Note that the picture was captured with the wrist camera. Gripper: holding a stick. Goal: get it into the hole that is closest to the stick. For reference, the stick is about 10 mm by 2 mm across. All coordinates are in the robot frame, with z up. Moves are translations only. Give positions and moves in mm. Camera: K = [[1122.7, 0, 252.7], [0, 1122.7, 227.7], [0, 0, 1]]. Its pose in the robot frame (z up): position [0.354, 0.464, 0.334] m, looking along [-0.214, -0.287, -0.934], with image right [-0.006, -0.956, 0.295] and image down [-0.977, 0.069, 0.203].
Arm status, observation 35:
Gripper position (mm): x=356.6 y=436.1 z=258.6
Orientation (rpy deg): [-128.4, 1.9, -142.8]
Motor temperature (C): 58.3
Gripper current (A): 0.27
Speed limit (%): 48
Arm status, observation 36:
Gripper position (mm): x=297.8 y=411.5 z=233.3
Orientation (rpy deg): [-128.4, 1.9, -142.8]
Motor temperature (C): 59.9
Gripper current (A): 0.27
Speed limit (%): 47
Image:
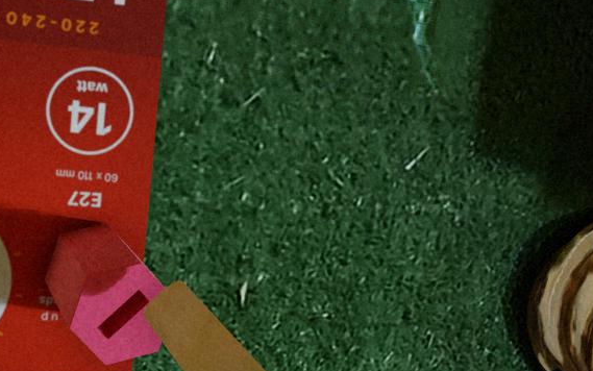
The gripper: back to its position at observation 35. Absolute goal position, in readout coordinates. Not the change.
x=356.6 y=436.1 z=258.6

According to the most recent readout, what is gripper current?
0.27 A
